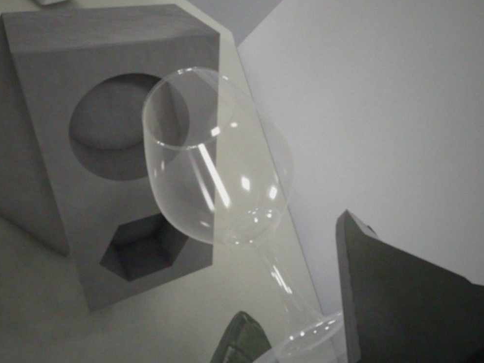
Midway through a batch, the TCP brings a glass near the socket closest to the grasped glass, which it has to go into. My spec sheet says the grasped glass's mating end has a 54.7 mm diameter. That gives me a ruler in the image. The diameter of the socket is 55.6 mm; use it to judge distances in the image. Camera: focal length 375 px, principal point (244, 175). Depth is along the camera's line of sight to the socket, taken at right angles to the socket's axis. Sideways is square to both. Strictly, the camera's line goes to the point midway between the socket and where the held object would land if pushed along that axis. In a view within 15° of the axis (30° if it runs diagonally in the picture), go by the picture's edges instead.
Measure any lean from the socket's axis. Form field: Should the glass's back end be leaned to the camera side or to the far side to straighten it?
The back end should be leaned 5° to the camera side.

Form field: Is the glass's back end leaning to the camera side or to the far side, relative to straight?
The back end leans 5° to the far side.

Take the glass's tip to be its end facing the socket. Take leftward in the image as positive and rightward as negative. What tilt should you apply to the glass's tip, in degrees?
9°

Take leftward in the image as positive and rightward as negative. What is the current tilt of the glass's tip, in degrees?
-9°

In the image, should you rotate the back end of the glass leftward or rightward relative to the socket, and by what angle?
Rightward, 9°

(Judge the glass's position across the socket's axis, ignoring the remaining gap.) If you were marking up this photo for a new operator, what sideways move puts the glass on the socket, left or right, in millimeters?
Left, 27 mm

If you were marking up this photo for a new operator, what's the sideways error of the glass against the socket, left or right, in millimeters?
Right, 27 mm
